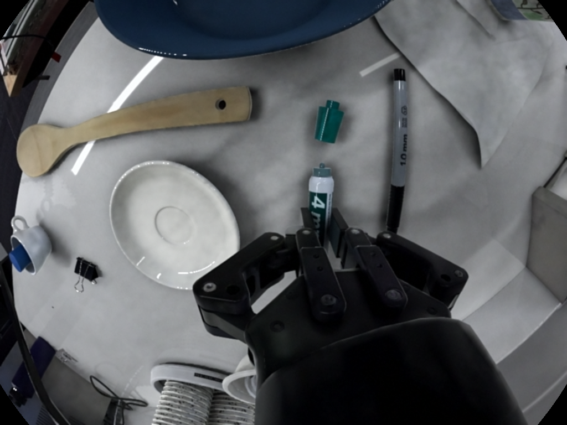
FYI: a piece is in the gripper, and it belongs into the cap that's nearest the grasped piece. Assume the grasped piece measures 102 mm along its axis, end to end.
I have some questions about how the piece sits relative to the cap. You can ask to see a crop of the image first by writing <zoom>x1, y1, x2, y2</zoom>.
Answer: <zoom>270, 110, 390, 230</zoom>
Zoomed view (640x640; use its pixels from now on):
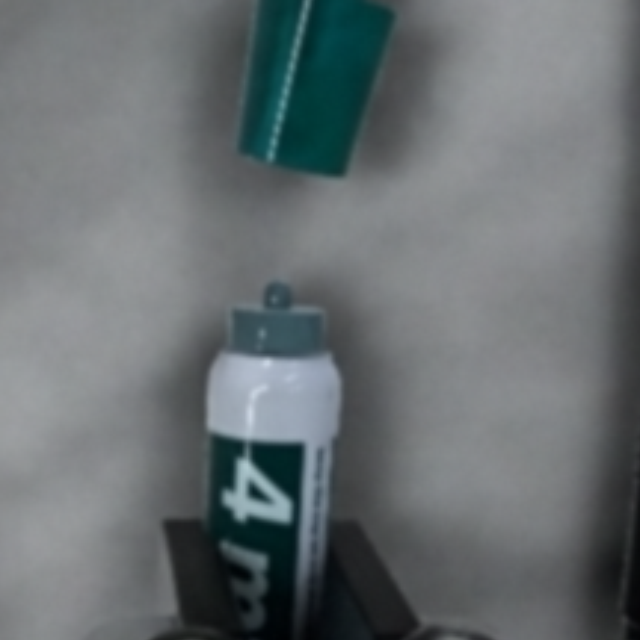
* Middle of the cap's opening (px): [290, 163]
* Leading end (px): [278, 280]
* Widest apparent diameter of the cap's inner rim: 104 px
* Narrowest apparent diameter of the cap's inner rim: 9 px
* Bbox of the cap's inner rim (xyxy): [240, 151, 341, 177]
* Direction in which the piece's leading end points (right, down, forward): [0.01, -0.96, -0.28]
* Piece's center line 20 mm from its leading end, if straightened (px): [243, 421]
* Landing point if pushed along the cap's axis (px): [305, 167]
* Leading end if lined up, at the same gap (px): [263, 277]

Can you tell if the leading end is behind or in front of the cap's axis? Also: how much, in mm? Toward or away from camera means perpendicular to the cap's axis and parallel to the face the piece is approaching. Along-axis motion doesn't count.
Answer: Can't tell exactly from this view: somewhere between 15.0 mm in front and 4.0 mm behind. A closer look or another angle would help.

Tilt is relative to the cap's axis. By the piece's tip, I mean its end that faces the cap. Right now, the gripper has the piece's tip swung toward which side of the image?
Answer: Left

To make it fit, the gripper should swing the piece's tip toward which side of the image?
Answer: Right

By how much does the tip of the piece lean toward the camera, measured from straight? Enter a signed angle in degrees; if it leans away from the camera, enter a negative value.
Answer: -7°
